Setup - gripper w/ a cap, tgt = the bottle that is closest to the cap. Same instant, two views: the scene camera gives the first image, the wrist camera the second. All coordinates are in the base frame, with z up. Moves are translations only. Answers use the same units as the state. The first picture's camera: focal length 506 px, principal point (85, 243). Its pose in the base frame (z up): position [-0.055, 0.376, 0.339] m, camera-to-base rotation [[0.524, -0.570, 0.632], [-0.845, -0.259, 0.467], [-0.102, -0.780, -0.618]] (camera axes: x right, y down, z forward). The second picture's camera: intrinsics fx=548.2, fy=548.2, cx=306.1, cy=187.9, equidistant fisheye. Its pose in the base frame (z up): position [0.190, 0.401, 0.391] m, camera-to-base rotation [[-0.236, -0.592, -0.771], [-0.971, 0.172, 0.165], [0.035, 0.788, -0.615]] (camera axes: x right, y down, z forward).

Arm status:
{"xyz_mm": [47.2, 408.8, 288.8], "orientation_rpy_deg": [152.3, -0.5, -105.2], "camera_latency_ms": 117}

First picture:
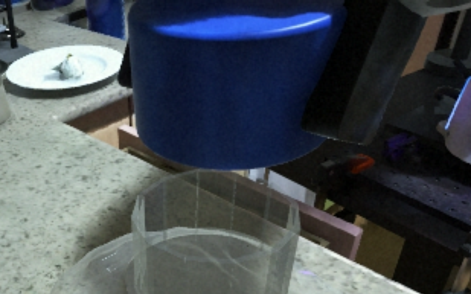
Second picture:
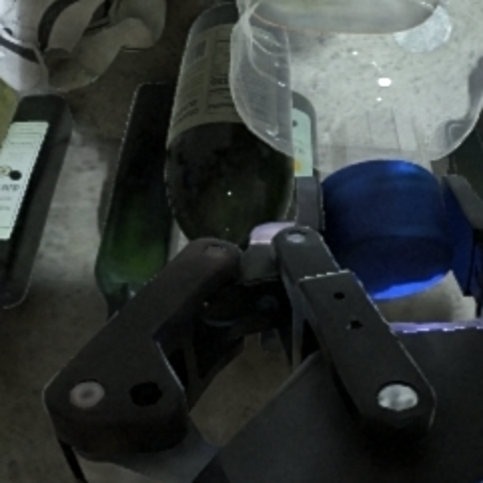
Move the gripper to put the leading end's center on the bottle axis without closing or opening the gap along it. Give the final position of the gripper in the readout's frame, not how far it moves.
[33.6, 406.7, 288.8]
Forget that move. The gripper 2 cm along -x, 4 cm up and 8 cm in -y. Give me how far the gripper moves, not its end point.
[-20.0, -80.0, 40.0]
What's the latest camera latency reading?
117 ms
